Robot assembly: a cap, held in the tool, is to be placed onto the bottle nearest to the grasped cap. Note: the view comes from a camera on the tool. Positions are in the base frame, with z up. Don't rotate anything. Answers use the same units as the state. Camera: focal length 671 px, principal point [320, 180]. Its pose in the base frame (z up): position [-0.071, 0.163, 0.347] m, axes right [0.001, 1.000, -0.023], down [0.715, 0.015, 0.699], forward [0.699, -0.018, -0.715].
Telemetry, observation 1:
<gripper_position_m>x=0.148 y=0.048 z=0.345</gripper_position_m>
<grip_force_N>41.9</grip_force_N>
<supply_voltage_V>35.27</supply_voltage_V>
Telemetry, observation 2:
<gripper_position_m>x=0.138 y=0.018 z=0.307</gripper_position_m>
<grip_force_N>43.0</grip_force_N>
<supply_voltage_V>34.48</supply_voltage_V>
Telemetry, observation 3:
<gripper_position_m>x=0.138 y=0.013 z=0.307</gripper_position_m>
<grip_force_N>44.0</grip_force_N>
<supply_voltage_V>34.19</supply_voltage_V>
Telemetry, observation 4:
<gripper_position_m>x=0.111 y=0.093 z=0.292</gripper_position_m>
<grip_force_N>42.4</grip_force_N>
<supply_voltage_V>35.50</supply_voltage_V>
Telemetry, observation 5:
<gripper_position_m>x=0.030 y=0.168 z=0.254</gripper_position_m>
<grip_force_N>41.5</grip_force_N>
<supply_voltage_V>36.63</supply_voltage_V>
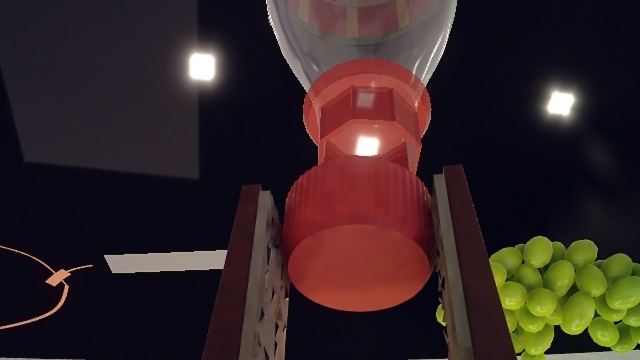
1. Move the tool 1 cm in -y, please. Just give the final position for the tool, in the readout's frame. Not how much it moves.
x=0.030 y=0.158 z=0.254

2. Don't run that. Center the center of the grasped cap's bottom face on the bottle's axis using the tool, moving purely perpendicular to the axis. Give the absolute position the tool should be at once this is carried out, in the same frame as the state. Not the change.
x=0.033 y=0.171 z=0.254
